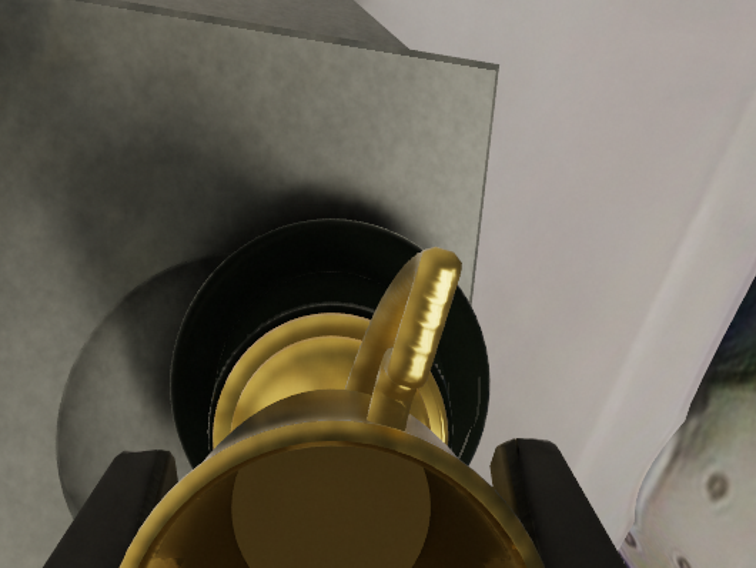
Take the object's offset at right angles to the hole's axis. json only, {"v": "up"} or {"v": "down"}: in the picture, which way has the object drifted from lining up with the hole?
{"v": "up"}
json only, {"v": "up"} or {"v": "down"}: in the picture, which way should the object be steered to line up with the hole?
{"v": "down"}
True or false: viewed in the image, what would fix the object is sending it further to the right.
False
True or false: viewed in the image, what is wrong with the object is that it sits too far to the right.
True
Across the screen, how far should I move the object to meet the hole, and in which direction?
13.7 mm to the left
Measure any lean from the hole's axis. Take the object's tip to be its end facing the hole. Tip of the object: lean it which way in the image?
Left
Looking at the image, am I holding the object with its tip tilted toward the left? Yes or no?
No
